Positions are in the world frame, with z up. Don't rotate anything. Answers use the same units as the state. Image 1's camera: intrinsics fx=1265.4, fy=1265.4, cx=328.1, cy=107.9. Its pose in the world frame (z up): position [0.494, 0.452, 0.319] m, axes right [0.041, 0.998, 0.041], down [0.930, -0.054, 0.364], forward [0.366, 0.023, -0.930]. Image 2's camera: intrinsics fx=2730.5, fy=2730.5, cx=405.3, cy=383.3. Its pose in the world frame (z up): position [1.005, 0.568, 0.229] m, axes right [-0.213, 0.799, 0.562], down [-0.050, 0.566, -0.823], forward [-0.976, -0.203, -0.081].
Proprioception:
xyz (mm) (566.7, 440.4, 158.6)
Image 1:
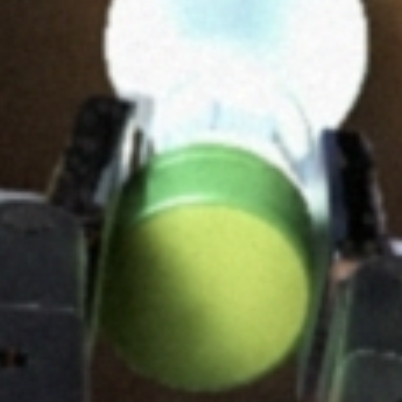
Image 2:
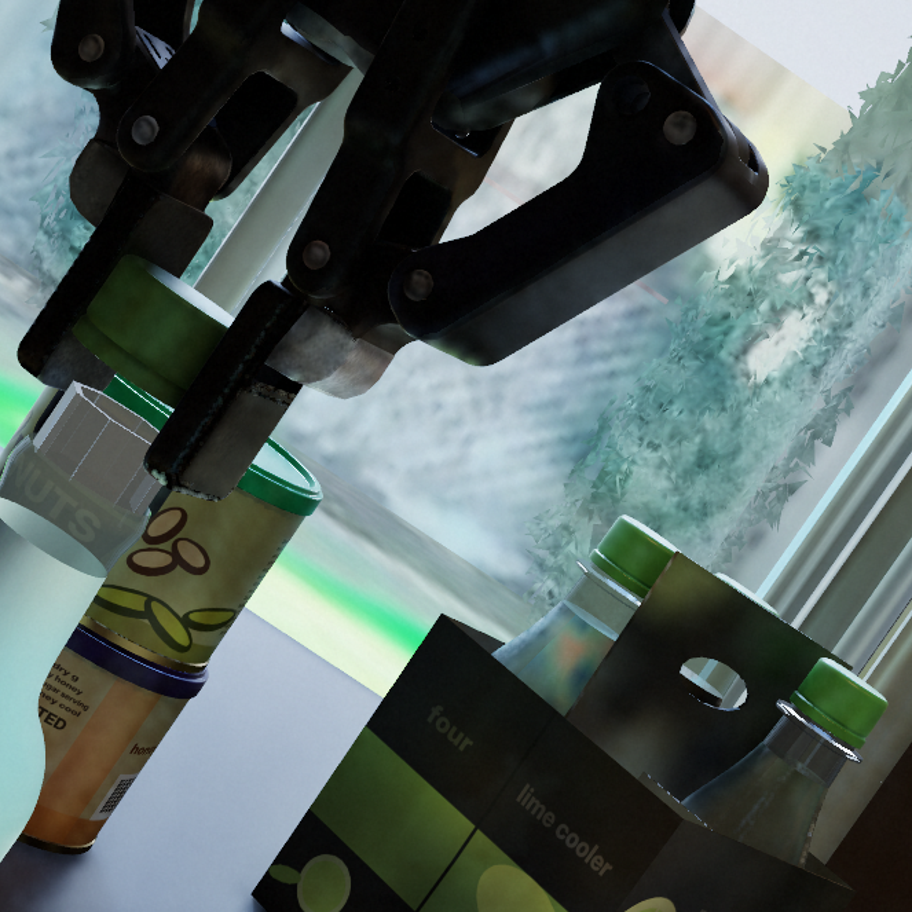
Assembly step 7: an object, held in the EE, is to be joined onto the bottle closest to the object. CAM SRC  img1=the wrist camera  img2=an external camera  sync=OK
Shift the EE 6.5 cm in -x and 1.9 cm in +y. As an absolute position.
(501.7, 459.4, 158.6)
